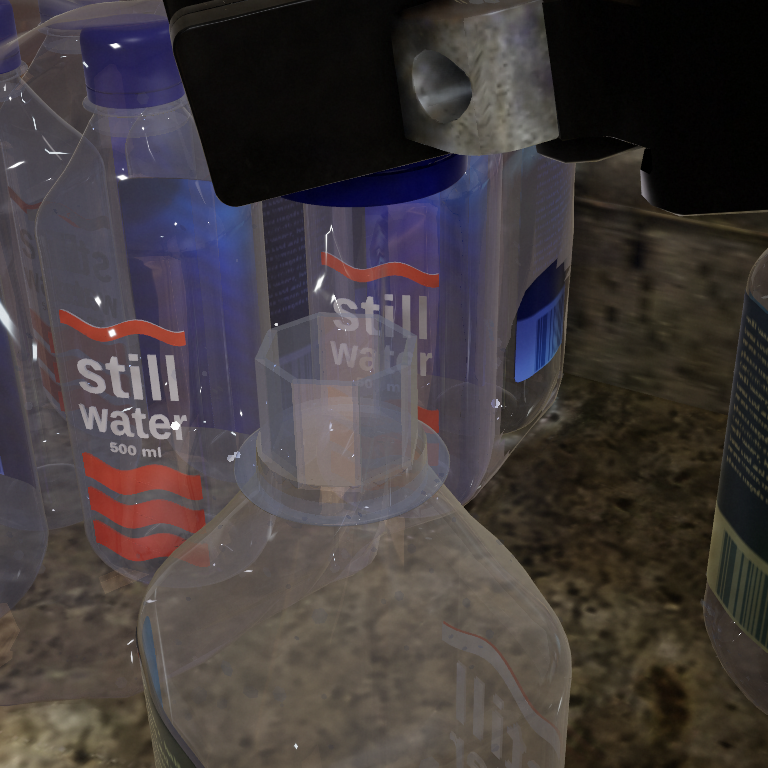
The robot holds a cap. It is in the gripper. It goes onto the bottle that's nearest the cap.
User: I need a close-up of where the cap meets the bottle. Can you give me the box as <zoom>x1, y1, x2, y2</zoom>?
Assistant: <zoom>160, 80, 560, 480</zoom>
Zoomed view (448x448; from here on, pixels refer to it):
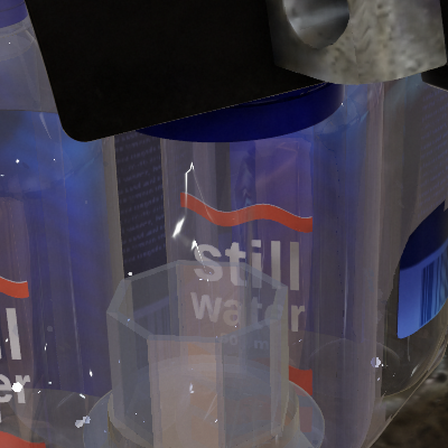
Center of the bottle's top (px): (198, 299)
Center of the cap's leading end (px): (221, 97)
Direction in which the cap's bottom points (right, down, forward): [0.02, 0.87, 0.50]
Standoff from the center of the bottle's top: 26.8 mm
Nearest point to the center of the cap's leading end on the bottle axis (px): (189, 99)
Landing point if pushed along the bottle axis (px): (227, 297)

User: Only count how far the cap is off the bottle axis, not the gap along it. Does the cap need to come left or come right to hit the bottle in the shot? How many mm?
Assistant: Left, 3.8 mm

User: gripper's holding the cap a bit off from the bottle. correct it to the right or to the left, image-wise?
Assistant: to the left
